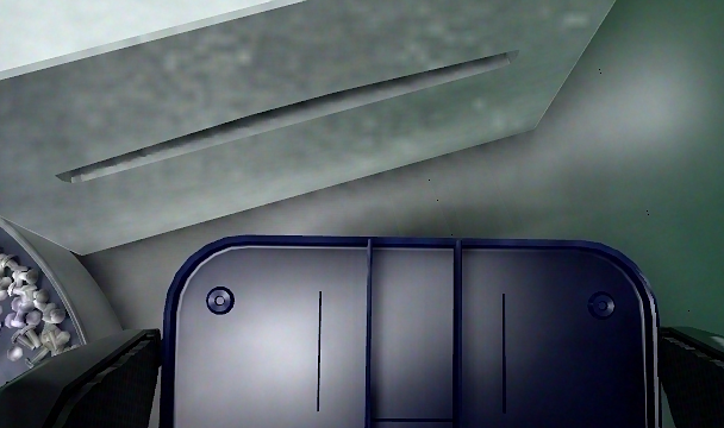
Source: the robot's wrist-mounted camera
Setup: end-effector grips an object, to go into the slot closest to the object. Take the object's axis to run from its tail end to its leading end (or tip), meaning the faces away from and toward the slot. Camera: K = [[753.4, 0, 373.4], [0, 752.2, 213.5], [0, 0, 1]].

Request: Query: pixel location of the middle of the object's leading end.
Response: (411, 236)

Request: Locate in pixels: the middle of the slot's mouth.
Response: (293, 114)

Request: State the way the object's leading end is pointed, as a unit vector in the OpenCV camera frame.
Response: [0.01, -0.99, 0.10]

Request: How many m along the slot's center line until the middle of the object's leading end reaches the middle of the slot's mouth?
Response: 0.0230 m

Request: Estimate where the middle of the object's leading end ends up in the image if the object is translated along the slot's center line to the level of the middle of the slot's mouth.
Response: (366, 92)

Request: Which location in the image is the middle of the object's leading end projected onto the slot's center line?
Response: (335, 260)

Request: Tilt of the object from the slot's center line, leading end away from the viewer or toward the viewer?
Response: Toward

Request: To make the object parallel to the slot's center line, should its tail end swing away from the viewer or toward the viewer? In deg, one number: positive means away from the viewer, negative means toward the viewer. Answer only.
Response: -6.9

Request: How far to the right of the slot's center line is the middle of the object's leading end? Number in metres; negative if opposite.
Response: +0.0113

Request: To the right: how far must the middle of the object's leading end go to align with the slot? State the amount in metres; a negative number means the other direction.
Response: -0.0113

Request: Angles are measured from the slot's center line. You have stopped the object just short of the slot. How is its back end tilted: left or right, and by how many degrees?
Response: Left, 17.2°

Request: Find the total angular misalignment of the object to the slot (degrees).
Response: 18.5 degrees
